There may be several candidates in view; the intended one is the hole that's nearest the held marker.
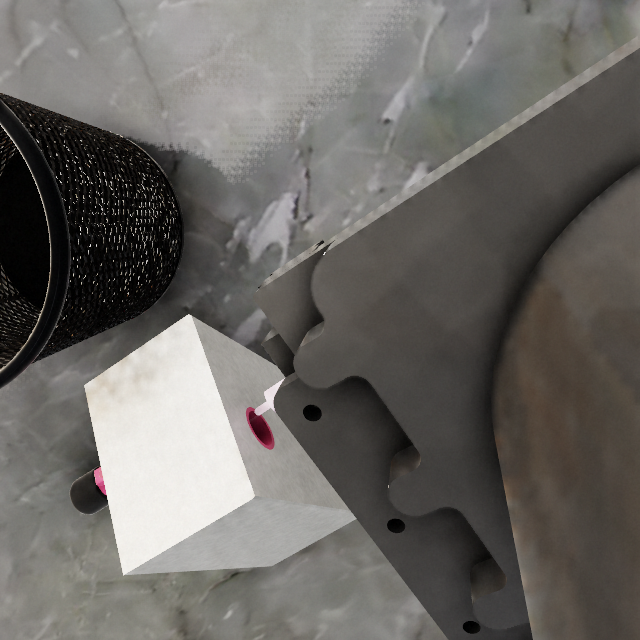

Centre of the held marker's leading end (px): (255, 413)
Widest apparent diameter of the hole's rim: 39 px
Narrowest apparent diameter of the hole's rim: 14 px
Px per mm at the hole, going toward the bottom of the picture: 3.4
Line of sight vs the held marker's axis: 72 degrees
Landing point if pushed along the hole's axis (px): (252, 415)

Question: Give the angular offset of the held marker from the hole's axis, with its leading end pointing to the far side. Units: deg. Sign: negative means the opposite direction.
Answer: -3

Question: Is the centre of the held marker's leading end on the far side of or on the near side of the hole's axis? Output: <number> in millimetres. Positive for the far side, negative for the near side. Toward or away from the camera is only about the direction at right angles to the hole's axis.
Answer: -1
